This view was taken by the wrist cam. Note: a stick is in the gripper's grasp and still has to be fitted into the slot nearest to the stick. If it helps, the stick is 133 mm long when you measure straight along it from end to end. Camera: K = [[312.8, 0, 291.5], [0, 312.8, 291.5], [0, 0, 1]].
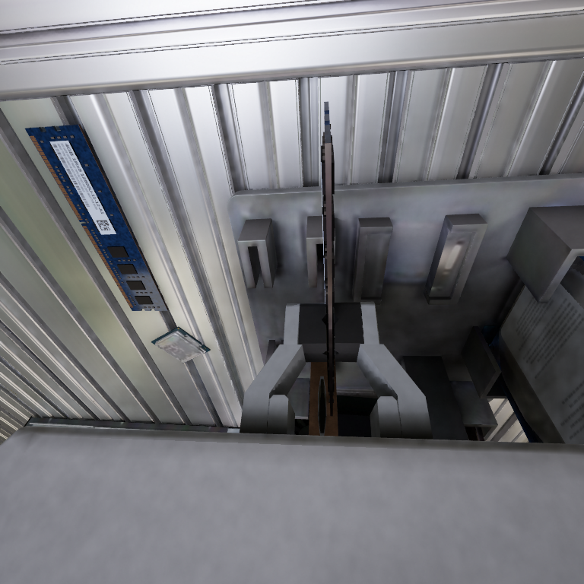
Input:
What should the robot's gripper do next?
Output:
Tilt the stick's rear end 3 degrees away from the camera, pivoting on its leading end. Move the stick 5 mm left and 7 mm towards the camera. Then push it straight in.
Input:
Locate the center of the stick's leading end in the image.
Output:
[330, 388]
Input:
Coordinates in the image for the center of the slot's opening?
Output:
[322, 404]
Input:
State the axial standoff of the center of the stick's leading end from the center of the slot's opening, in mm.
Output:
5 mm
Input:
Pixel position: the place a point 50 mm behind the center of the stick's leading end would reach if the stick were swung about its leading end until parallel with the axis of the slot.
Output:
[331, 326]
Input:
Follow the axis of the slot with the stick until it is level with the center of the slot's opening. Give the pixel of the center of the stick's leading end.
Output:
[330, 393]
